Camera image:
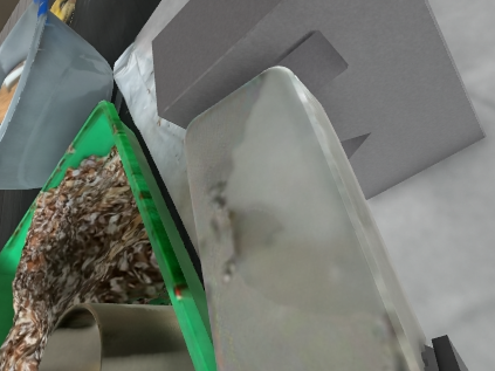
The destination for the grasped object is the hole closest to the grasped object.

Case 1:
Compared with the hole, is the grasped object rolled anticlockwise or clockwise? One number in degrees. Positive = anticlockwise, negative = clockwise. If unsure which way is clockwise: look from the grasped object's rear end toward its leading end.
-6
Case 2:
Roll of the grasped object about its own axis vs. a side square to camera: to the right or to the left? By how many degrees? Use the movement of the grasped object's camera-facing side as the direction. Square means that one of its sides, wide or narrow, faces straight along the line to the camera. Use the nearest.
Left, 25 degrees
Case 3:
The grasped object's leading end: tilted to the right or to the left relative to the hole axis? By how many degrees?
Right, 1 degree
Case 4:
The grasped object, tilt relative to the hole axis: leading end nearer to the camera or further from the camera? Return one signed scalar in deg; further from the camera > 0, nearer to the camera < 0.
-3
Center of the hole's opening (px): [279, 90]
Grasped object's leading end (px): [247, 108]
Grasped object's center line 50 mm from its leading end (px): [281, 228]
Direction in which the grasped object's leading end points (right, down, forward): [-0.23, -0.83, 0.51]
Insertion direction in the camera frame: [-0.23, -0.80, 0.56]
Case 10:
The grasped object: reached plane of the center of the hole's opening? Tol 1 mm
No
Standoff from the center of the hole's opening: 4.7 mm
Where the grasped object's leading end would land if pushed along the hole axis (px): [245, 99]
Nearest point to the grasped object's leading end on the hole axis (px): [282, 98]
